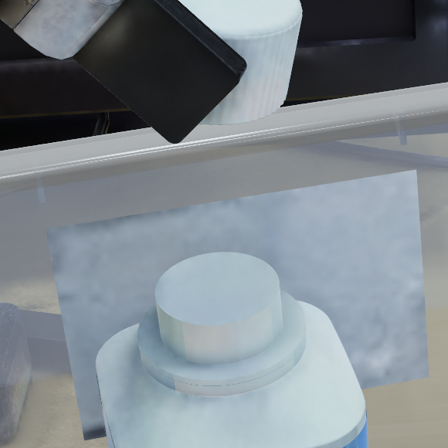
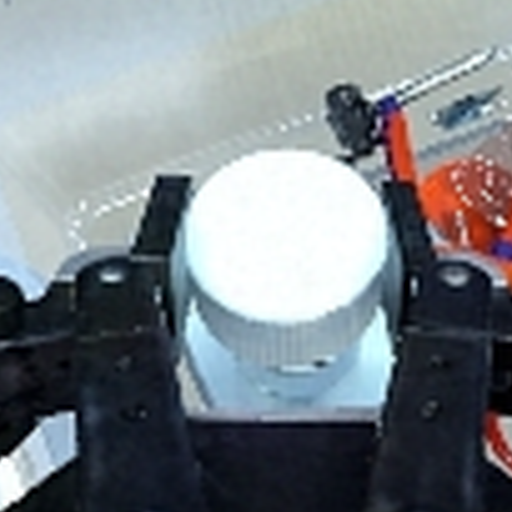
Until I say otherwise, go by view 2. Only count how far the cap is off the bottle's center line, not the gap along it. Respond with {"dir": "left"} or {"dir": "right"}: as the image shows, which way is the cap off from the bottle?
{"dir": "left"}
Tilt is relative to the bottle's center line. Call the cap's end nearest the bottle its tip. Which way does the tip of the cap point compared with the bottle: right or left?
Right
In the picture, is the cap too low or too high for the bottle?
It's too low in the picture.
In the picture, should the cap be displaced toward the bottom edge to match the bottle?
No
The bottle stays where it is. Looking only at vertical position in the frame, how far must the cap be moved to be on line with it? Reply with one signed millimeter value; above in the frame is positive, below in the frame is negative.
+2.5 mm
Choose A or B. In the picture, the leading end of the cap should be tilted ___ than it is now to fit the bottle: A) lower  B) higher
B
